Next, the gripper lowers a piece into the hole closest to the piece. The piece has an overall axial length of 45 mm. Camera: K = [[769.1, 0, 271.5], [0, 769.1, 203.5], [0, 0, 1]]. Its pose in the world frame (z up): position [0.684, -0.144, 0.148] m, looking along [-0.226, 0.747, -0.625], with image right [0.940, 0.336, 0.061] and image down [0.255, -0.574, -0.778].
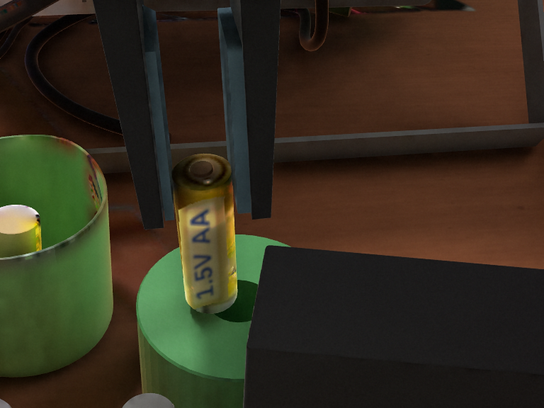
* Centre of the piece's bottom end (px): x=211, y=294
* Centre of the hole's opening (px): x=238, y=299
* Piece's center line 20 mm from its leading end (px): x=207, y=243
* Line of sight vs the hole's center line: 44°
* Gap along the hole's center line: 3.8 mm
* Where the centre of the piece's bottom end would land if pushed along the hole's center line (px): x=211, y=304
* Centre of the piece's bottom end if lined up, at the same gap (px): x=238, y=289
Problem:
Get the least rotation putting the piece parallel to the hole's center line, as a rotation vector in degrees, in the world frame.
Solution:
[-5, 2, 0]
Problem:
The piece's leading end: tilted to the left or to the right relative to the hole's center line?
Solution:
Right
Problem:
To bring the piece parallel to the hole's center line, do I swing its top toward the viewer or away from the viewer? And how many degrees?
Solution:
4° away
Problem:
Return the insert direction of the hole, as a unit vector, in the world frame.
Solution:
[0.00, 0.00, -1.00]
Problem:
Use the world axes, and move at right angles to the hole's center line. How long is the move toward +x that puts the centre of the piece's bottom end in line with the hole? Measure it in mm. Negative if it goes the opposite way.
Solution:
6.2
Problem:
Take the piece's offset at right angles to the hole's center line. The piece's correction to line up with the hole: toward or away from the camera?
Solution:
Away
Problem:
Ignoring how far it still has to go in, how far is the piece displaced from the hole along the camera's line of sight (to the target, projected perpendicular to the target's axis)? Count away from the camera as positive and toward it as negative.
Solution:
-2.0 mm
